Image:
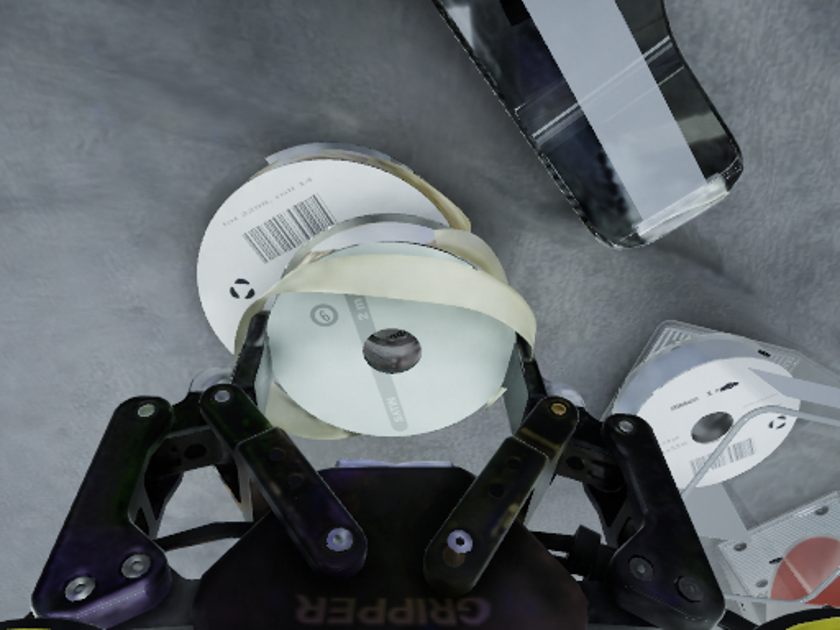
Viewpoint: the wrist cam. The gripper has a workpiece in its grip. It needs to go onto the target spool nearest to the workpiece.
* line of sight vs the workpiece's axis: 36°
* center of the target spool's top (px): [335, 292]
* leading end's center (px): [391, 317]
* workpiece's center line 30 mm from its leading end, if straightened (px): [397, 366]
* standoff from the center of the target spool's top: 11 mm

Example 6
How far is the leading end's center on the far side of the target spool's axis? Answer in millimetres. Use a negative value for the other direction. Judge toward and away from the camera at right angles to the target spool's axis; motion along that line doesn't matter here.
+5
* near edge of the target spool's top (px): [327, 159]
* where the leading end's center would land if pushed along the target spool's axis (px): [390, 302]

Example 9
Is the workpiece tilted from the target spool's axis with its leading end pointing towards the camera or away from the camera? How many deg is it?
towards, 4°
